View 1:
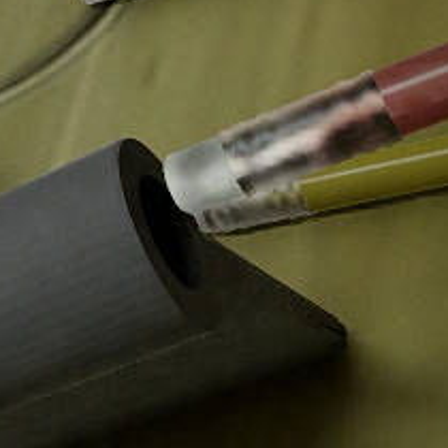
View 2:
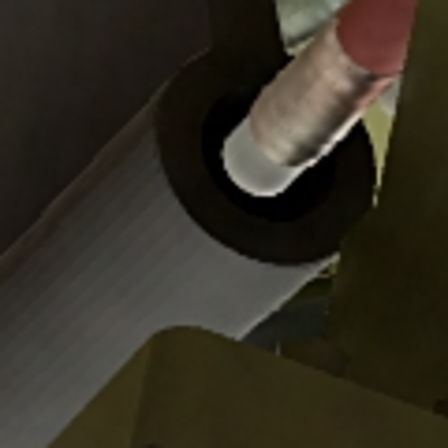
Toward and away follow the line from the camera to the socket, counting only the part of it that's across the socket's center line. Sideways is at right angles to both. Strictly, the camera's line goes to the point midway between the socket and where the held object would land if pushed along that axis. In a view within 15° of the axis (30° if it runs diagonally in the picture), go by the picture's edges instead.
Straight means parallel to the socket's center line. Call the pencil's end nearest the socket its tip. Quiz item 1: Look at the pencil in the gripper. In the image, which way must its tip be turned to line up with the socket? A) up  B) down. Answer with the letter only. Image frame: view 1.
B
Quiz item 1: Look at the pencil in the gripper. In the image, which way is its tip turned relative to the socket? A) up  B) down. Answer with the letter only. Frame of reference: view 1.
A
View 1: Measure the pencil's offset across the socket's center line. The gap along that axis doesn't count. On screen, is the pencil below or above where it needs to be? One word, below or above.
above
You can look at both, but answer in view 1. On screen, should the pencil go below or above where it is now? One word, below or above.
below
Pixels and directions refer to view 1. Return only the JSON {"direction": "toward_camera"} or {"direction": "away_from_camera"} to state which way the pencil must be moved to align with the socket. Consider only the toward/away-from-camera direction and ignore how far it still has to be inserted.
{"direction": "away_from_camera"}
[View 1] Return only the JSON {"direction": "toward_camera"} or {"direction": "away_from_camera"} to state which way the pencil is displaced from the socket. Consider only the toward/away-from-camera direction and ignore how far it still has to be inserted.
{"direction": "toward_camera"}
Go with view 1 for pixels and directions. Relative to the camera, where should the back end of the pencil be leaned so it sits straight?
Toward the camera
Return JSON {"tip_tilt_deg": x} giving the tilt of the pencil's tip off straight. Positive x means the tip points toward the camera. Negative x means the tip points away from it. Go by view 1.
{"tip_tilt_deg": 3}
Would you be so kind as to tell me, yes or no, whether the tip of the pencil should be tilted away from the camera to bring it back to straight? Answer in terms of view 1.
Yes
